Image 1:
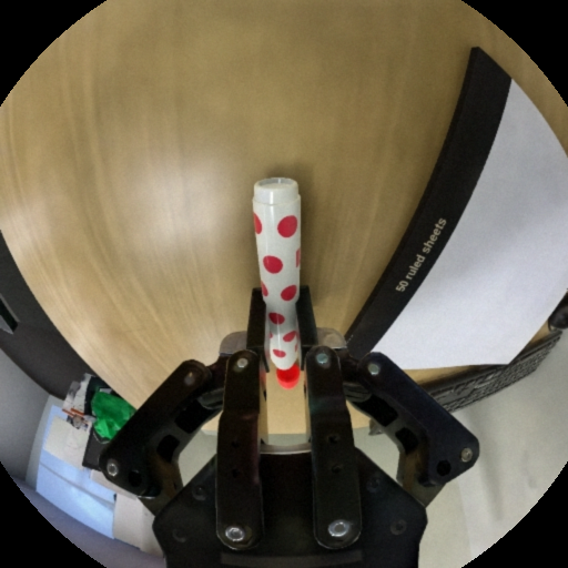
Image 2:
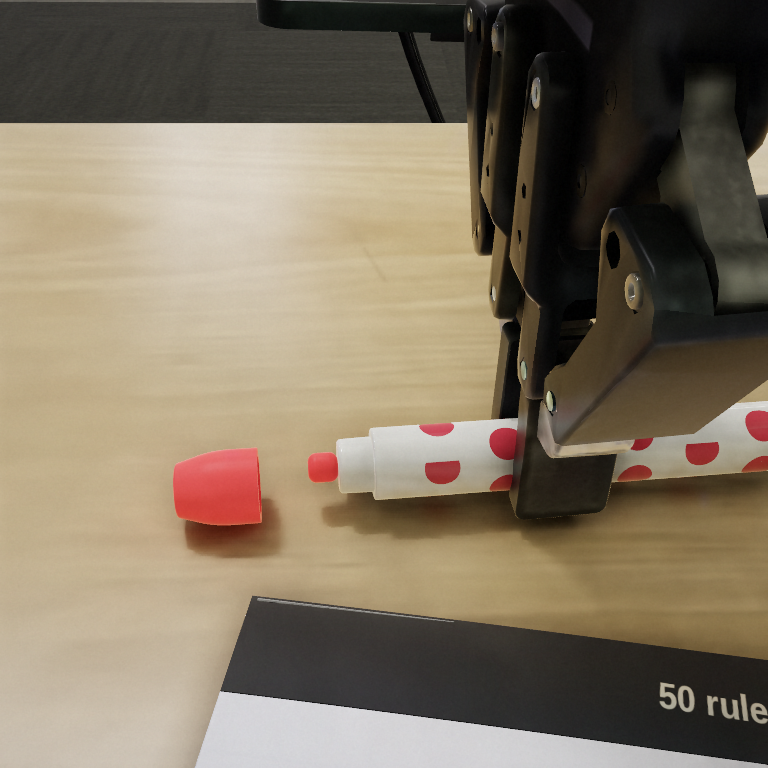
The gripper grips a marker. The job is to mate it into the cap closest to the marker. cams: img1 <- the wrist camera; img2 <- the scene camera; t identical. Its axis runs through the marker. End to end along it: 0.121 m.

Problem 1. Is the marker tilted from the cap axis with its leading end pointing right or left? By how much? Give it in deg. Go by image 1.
0°
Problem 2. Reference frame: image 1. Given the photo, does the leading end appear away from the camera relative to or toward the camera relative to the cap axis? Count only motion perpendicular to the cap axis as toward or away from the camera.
Toward
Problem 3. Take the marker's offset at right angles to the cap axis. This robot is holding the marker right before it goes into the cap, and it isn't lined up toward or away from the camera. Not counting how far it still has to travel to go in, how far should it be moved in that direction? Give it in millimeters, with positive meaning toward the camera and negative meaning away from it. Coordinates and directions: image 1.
-2 mm
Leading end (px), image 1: (284, 367)
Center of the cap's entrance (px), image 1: (288, 372)
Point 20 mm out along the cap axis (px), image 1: (287, 358)
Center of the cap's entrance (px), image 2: (259, 485)
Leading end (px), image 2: (307, 468)
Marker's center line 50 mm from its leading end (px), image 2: (518, 453)
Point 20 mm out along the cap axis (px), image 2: (345, 479)
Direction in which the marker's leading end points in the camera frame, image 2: [-0.99, 0.06, -0.09]
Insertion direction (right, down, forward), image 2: [-0.99, 0.06, -0.10]
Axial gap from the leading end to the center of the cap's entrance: 11 mm
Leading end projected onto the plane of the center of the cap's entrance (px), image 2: (258, 471)
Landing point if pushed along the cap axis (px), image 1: (284, 374)
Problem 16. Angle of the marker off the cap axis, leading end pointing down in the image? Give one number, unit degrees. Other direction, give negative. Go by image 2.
0
